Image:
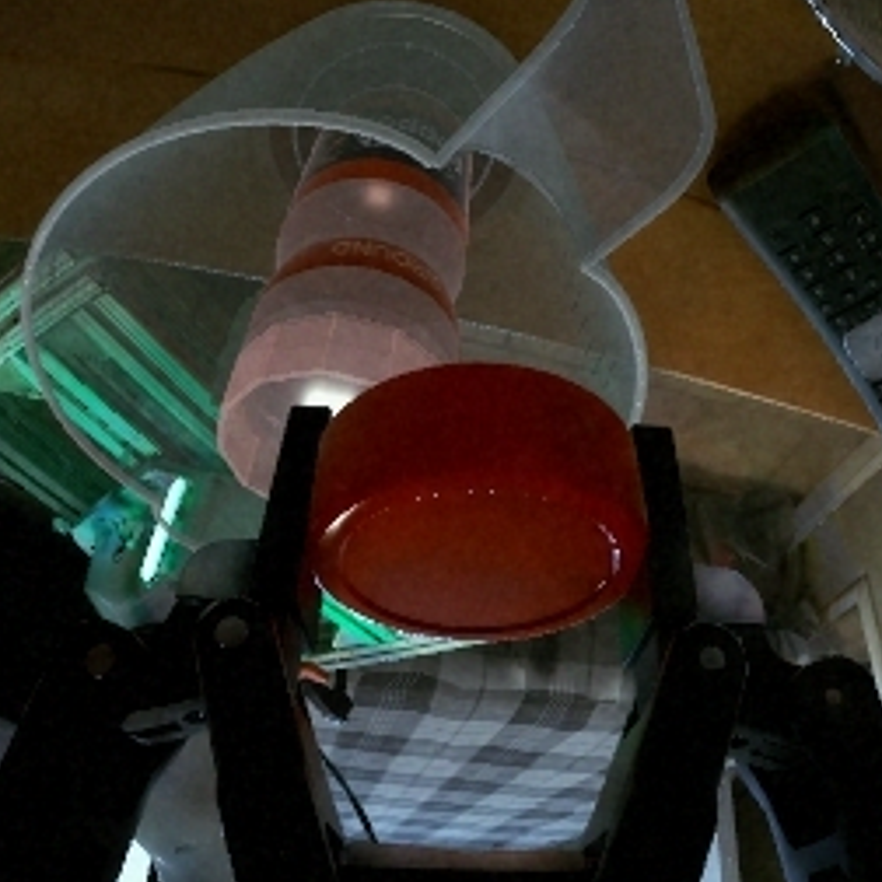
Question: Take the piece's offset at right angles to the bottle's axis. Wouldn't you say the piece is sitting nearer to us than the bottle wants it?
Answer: Yes

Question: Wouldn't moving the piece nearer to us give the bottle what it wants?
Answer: No

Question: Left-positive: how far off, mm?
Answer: -27 mm

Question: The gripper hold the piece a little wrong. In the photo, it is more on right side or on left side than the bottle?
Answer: Right side

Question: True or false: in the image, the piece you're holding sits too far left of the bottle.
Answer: False

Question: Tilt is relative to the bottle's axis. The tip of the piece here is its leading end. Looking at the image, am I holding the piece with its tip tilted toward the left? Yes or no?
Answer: Yes
